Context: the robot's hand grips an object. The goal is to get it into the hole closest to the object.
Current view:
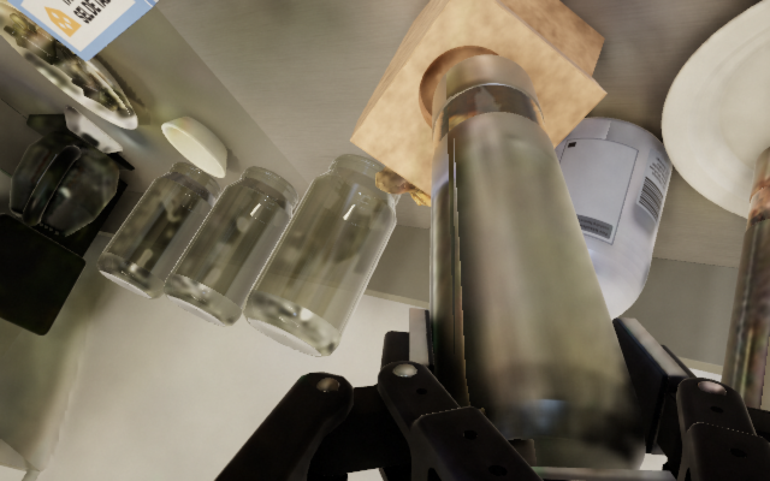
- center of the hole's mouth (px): (467, 96)
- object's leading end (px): (483, 103)
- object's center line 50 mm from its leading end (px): (490, 150)
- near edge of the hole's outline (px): (457, 47)
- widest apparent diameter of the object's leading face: 103 px
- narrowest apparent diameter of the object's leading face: 92 px
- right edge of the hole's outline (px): (516, 84)
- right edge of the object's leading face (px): (534, 91)
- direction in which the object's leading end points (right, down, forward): [0.08, -0.64, 0.77]
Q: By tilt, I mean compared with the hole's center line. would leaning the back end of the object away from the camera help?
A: no
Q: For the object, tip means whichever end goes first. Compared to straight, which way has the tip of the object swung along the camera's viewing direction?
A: Toward the camera
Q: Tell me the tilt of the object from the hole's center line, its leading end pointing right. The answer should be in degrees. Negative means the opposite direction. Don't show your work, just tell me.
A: 2
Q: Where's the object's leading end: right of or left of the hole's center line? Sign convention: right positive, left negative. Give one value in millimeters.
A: 7.9
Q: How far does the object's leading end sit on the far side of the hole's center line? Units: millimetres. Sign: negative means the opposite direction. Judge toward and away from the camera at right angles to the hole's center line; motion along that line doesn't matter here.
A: -2.4
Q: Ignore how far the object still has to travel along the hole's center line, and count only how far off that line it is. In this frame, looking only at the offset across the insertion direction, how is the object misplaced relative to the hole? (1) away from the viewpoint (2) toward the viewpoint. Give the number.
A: 2
